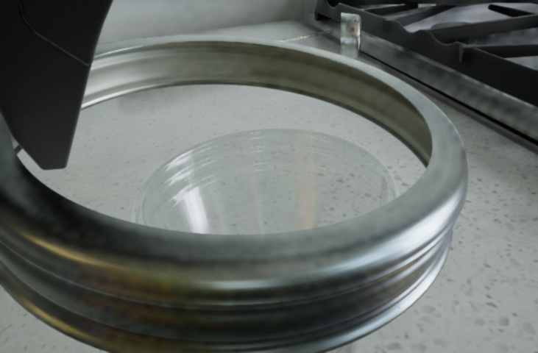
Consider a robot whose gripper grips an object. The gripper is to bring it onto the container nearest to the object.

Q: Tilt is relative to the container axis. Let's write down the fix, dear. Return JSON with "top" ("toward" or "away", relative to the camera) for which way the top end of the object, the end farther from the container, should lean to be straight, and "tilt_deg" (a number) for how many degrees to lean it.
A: {"top": "away", "tilt_deg": 4}
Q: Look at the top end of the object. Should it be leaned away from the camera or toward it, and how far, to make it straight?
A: Away from the camera, 4 degrees
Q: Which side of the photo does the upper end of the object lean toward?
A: The right.
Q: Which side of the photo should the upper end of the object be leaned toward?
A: The left.
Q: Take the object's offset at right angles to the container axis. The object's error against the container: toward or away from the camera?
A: Toward
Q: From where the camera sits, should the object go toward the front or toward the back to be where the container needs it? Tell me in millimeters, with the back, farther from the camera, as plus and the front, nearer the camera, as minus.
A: +33.9 mm
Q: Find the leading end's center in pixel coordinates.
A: (233, 166)
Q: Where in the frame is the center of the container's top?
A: (265, 182)
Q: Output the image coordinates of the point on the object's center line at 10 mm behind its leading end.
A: (235, 125)
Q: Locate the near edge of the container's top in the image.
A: (279, 276)
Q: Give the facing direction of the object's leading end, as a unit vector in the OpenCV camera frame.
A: [-0.10, 0.81, 0.57]
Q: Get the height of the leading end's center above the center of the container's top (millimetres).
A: 26.7
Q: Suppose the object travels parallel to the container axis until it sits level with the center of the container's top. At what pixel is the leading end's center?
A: (246, 259)
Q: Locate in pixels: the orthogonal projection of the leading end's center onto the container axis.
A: (257, 103)
